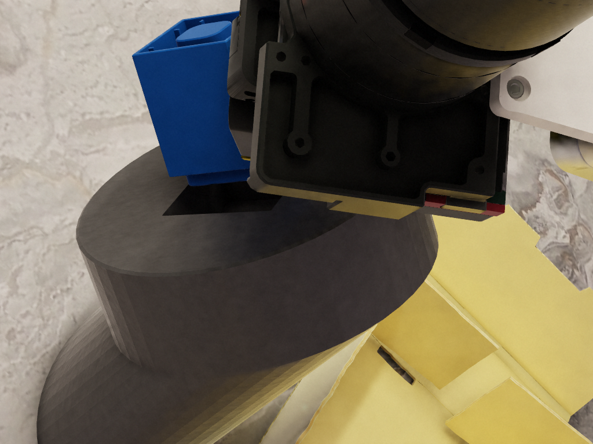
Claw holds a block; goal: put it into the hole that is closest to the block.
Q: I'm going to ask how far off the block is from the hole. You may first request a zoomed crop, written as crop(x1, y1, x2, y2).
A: crop(100, 0, 410, 310)
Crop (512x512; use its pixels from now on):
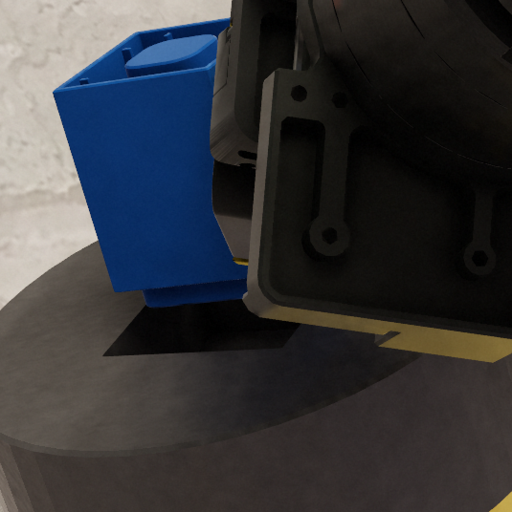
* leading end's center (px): (236, 274)
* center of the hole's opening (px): (232, 300)
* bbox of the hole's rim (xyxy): [101, 244, 362, 356]
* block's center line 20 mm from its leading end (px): (205, 170)
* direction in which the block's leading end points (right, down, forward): [0.26, 0.91, 0.32]
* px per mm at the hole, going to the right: 5.6
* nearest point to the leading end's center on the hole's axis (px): (227, 282)
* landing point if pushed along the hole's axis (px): (242, 292)
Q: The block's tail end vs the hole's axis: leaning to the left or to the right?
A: right
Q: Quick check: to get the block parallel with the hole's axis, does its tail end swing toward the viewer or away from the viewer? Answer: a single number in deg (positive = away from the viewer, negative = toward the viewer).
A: -7
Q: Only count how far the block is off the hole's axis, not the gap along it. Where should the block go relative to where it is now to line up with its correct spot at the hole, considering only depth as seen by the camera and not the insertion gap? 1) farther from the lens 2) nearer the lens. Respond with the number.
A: 2
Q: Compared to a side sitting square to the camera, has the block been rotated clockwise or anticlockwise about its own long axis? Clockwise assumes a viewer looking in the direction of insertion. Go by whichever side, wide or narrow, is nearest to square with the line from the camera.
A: clockwise
